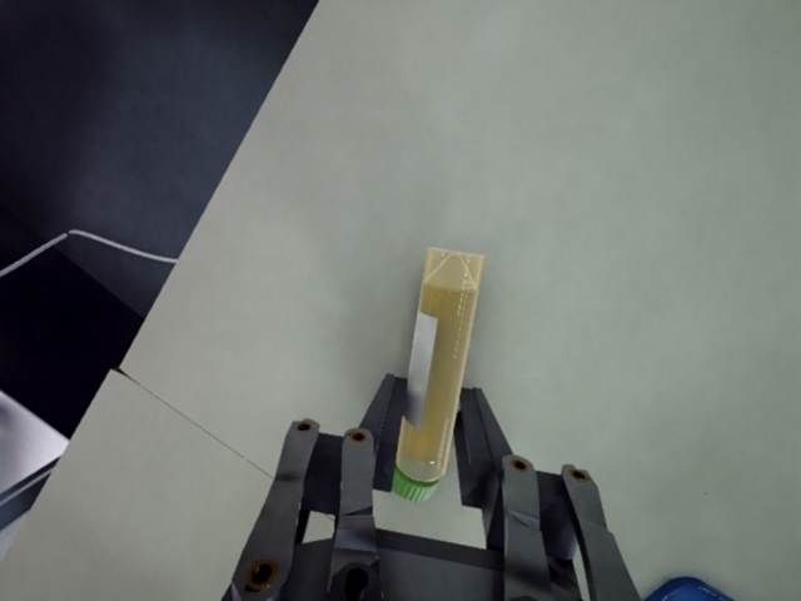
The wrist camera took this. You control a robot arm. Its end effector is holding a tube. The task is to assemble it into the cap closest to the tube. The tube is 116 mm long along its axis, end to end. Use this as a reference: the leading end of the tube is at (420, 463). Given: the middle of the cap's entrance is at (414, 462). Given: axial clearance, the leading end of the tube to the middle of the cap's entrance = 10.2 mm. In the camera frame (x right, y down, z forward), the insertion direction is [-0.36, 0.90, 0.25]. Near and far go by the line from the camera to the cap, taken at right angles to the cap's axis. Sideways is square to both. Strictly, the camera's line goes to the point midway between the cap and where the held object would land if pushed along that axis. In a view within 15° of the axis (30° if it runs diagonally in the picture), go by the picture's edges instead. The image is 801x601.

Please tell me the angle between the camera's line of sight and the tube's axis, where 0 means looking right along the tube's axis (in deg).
52 degrees

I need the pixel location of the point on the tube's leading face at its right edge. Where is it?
(445, 472)

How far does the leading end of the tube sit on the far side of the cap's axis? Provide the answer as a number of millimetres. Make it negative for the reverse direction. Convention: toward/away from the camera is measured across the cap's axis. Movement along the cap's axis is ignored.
-11

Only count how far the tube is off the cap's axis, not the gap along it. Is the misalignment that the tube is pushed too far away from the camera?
No

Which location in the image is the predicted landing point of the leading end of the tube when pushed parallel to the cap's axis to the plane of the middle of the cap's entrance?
(414, 477)

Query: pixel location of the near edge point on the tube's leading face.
(413, 480)
